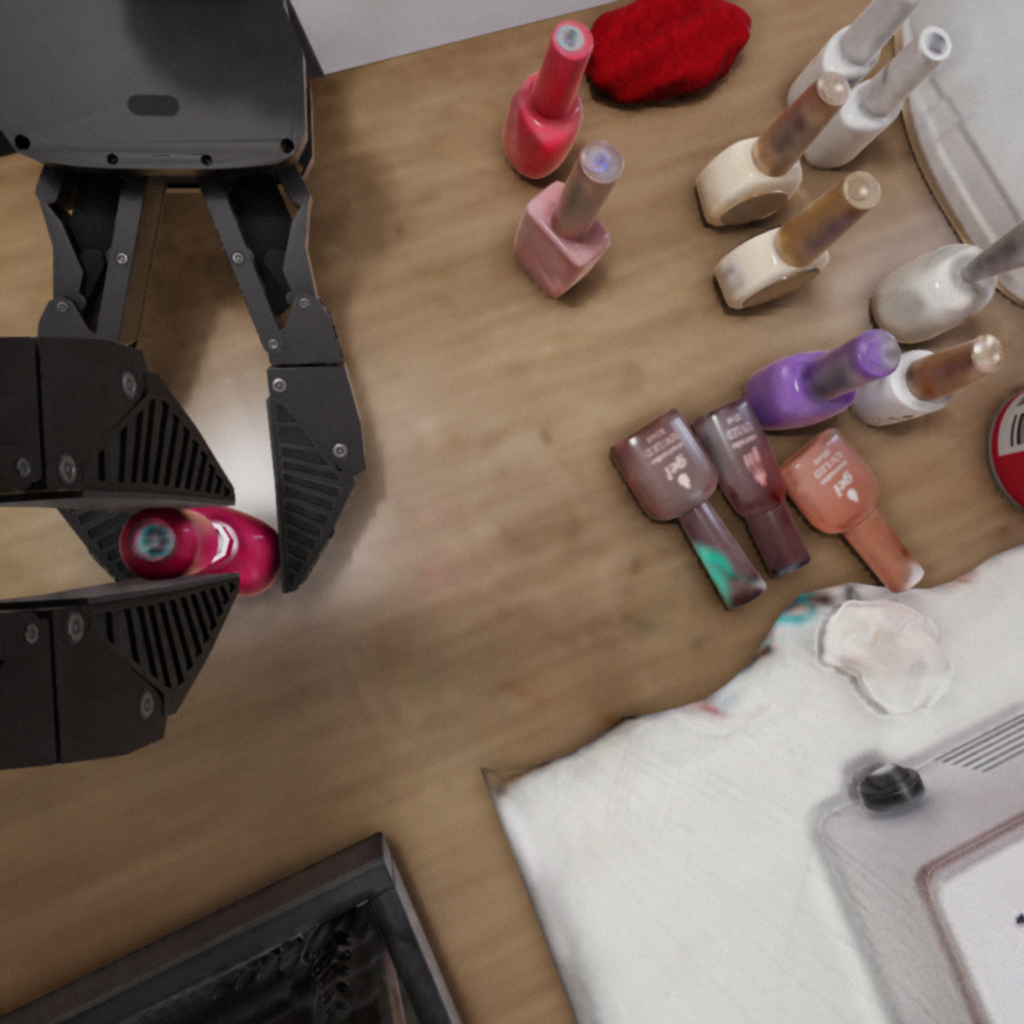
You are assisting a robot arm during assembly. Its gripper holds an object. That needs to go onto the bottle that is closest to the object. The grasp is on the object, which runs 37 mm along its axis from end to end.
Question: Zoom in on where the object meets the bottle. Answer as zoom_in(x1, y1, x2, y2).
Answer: zoom_in(110, 470, 250, 610)
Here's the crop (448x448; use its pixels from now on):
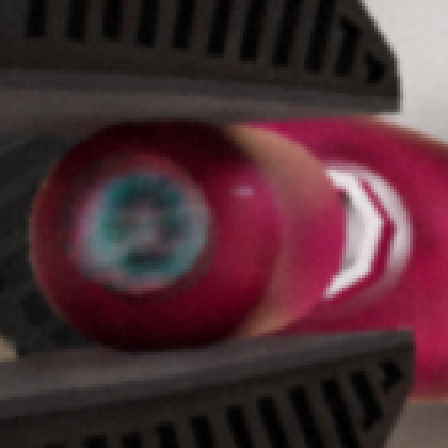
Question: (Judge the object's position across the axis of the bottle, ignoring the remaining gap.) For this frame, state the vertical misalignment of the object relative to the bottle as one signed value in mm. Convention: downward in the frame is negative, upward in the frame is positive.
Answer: -2 mm
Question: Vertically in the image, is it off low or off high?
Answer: Low
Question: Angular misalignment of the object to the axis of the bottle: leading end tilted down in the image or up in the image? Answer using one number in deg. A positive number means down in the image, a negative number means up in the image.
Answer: -4
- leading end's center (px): (236,231)
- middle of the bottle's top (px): (309,231)
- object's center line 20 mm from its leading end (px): (190,234)
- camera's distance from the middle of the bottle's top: 27.5 cm
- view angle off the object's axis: 10°
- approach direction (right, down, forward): [-0.17, 0.10, 0.98]
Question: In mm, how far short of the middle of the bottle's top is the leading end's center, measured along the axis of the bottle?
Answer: Unclear when looking along the axis: about 18 to 46 mm. A look from the side would settle it.
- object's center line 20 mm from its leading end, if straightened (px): (180,214)
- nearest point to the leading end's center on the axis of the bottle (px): (234,205)
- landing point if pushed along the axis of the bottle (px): (311,255)
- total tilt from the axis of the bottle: 5°
